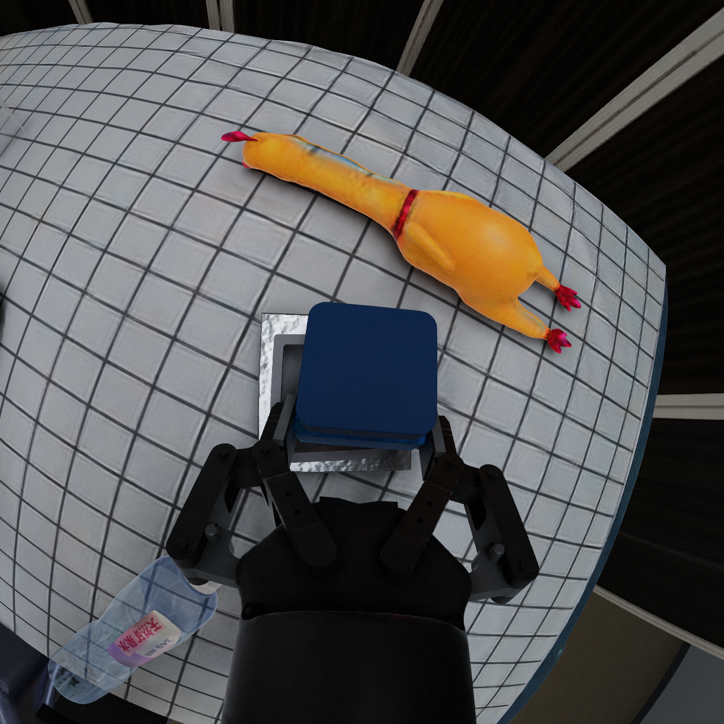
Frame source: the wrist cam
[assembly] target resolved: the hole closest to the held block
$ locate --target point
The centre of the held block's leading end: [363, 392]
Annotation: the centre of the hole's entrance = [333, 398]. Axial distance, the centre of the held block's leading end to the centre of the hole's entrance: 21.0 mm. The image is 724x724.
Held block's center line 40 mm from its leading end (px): [368, 371]
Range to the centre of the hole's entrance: 23.0 cm
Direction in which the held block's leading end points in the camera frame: [-0.06, 0.34, 0.94]
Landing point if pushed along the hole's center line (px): [356, 392]

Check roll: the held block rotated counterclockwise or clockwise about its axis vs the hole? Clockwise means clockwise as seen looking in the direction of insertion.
Clockwise

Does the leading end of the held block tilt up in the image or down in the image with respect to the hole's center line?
Down

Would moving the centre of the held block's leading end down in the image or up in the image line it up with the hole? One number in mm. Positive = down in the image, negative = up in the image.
3.7

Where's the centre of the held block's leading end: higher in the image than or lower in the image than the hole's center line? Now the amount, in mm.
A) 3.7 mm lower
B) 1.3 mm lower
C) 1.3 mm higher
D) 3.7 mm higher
D

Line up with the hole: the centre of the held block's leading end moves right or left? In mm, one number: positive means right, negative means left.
-15.2

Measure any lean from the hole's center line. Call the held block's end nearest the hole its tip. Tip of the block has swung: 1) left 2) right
2

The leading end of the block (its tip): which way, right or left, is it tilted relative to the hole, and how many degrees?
Right, 7.2°
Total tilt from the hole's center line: 17.0 degrees
